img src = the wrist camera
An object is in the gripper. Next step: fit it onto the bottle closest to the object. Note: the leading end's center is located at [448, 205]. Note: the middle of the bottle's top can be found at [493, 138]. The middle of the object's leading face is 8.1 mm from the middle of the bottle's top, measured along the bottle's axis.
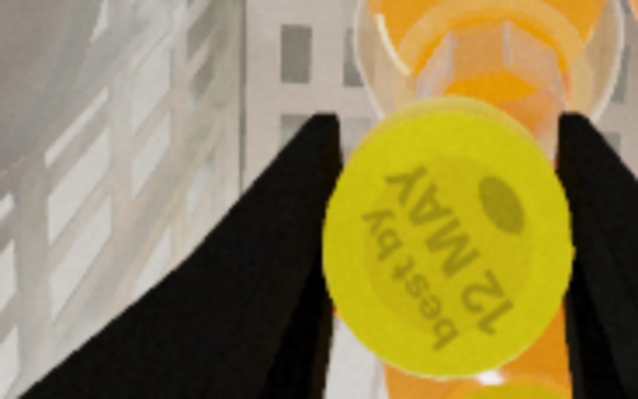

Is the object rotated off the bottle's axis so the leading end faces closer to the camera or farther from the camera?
Farther
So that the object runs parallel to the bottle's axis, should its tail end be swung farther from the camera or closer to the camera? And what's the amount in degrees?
Farther, 21°
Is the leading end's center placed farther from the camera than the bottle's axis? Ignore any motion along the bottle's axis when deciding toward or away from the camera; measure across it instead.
Yes
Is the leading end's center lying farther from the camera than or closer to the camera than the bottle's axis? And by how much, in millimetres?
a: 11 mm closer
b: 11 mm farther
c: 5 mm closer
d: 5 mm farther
d
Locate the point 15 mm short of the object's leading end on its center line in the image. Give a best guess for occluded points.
[448, 236]
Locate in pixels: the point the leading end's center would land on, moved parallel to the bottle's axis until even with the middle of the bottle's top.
[450, 170]
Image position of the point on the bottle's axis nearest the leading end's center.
[495, 171]
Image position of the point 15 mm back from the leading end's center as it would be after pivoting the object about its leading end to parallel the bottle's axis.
[444, 284]
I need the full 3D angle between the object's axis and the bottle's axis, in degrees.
21°
